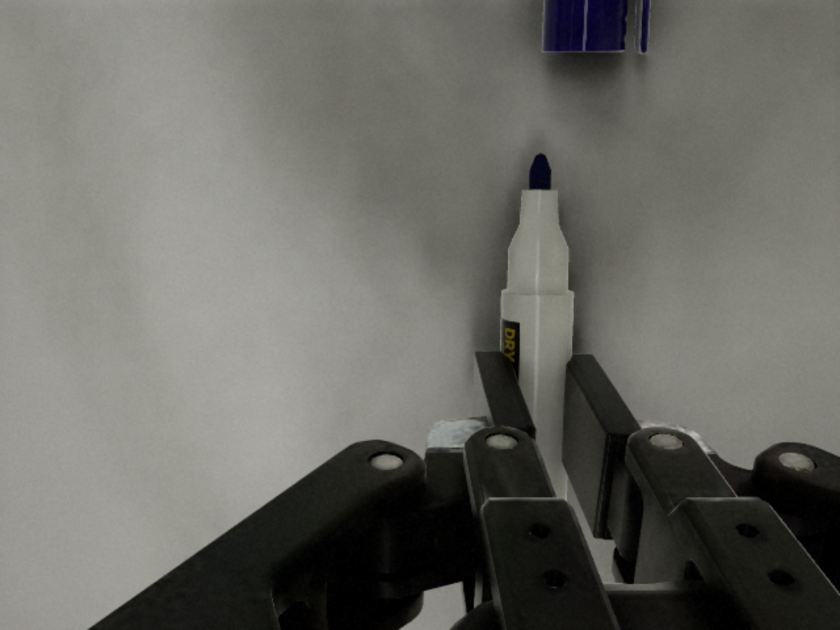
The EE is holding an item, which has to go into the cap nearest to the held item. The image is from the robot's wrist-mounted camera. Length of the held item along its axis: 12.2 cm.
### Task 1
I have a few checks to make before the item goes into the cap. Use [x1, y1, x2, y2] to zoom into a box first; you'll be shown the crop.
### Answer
[350, 0, 710, 360]
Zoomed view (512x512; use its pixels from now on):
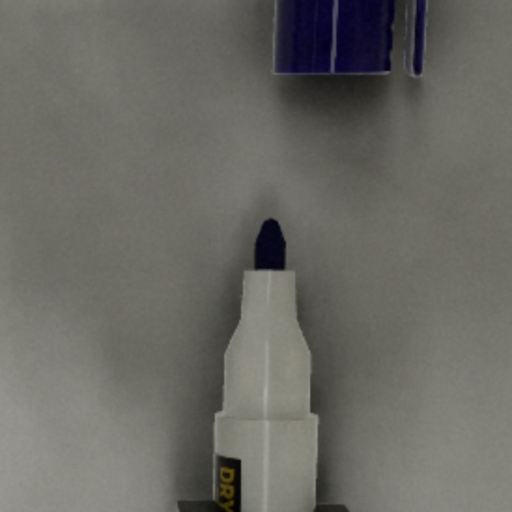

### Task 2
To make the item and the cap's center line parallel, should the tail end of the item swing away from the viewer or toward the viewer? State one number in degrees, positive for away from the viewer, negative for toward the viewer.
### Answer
10

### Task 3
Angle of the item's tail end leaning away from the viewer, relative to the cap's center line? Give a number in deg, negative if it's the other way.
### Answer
-10

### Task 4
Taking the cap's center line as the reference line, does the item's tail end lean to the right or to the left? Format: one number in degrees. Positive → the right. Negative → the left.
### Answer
1

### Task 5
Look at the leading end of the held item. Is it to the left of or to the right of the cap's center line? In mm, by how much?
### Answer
7.4 mm left

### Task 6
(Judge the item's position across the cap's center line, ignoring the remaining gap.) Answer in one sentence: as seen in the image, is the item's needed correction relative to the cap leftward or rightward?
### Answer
Its needed correction is rightward.
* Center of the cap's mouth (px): (330, 74)
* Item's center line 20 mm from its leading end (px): (267, 357)
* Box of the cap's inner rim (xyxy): [281, 73, 381, 74]
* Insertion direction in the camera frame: [-0.01, -0.95, -0.32]
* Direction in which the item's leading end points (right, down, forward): [0.00, -0.99, -0.15]
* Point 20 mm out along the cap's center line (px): (323, 223)
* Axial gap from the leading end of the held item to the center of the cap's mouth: 19.5 mm
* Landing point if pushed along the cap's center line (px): (275, 74)
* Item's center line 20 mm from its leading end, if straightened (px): (266, 353)
